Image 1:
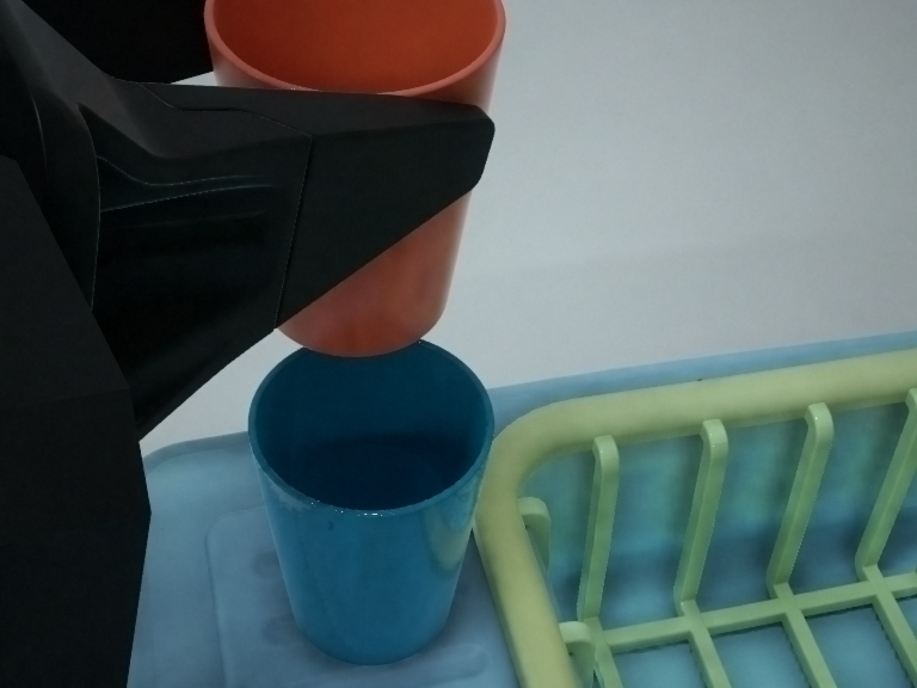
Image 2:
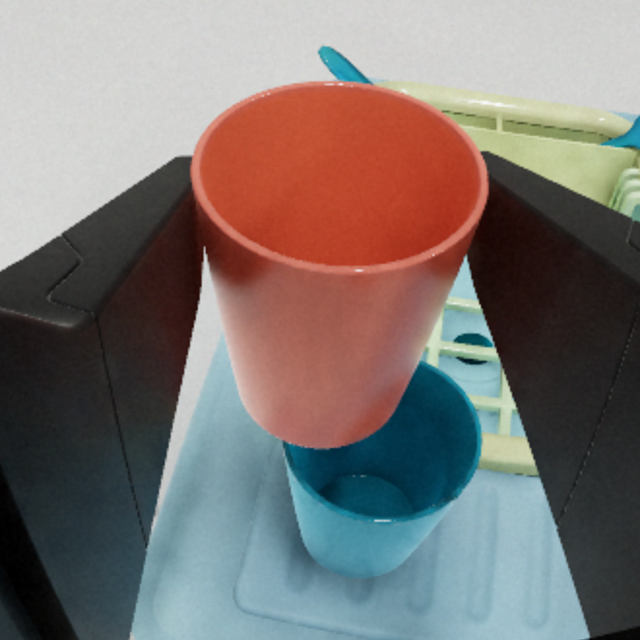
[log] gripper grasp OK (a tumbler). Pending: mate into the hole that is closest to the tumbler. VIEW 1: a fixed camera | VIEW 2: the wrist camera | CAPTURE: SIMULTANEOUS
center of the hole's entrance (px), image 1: (371, 417)
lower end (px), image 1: (354, 291)
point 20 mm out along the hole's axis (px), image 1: (371, 331)
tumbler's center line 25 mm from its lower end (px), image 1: (355, 171)
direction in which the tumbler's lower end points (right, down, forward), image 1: [-0.06, 0.69, 0.72]
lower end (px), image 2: (319, 379)
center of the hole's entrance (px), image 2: (383, 431)
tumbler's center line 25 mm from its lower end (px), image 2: (328, 294)
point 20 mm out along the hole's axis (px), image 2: (395, 379)
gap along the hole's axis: 16 mm
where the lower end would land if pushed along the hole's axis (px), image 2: (316, 420)
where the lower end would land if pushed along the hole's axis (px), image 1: (355, 358)
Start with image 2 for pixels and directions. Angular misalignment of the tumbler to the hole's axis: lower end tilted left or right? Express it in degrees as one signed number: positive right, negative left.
-1
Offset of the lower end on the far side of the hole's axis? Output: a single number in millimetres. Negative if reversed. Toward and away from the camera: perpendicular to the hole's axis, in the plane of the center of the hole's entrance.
1
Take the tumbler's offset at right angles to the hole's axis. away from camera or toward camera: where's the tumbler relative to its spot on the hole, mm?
away from camera, 1 mm
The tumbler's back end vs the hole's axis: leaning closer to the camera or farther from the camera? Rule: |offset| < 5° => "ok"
ok
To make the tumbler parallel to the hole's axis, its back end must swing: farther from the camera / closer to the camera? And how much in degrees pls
1° closer
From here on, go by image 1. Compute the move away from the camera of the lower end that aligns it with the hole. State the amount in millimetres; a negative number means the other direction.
-14
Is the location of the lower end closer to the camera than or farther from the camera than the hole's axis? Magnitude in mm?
14 mm farther
